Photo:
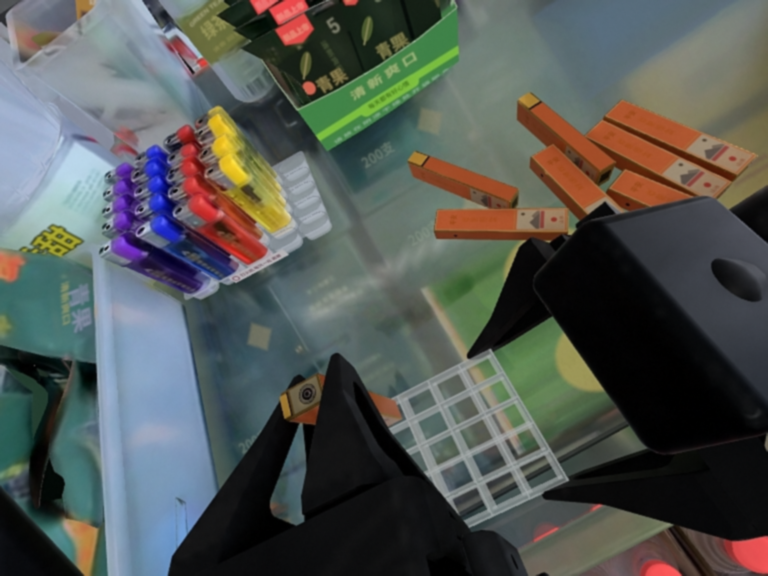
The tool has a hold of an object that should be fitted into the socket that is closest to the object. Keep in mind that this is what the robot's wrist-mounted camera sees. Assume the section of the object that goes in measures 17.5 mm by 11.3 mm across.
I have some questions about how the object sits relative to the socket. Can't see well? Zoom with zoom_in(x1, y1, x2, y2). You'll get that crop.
zoom_in(340, 360, 440, 460)
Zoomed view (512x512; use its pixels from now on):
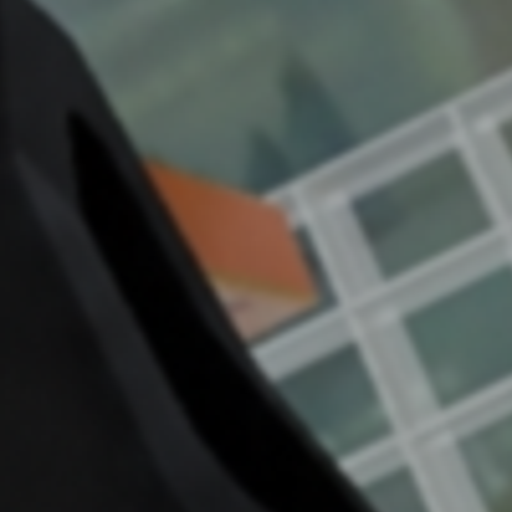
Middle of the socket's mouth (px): (241, 285)
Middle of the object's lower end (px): (233, 288)
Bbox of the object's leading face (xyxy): [147, 203, 322, 374]
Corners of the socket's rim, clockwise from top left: (146, 267), (289, 192), (339, 304), (192, 381)
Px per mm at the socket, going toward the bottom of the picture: 9.7
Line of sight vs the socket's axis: 16.8 degrees
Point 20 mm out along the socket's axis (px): (184, 273)
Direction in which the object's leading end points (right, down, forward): [0.38, 0.39, 0.84]
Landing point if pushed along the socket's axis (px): (237, 289)
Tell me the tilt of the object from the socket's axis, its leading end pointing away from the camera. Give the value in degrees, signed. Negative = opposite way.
-5.8
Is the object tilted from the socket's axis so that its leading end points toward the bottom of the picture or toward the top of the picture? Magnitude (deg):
Down, 0.6 degrees
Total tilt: 5.8 degrees
